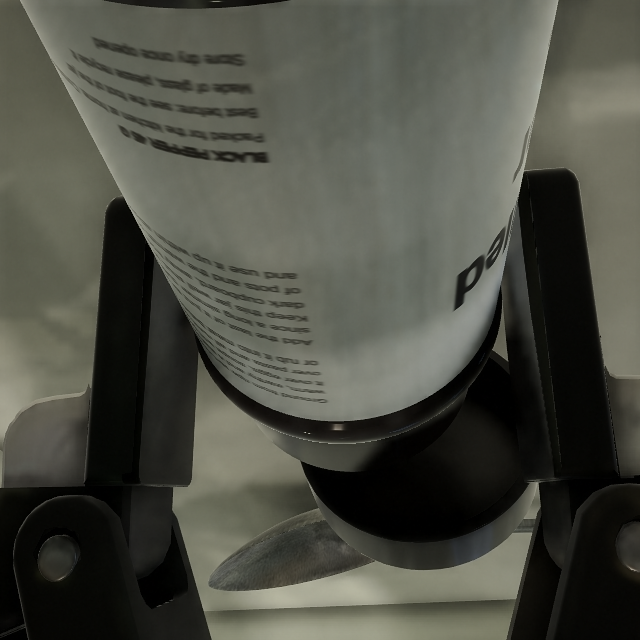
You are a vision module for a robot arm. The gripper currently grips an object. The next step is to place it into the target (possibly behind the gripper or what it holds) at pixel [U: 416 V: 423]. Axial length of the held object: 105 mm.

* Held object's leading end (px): (353, 360)
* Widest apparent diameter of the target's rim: 222 px
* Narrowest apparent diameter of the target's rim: 191 px
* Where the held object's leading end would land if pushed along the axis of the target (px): (365, 409)
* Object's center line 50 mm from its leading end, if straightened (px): (292, 104)

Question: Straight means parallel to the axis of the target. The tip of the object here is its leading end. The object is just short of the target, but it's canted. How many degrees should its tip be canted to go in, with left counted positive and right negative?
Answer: -3.0°

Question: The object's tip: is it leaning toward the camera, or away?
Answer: away

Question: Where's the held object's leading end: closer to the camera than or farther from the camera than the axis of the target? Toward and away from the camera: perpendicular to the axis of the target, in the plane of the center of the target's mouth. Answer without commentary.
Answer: Farther

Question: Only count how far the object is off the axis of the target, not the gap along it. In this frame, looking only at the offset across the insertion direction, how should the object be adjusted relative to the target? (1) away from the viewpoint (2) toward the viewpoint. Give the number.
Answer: 2
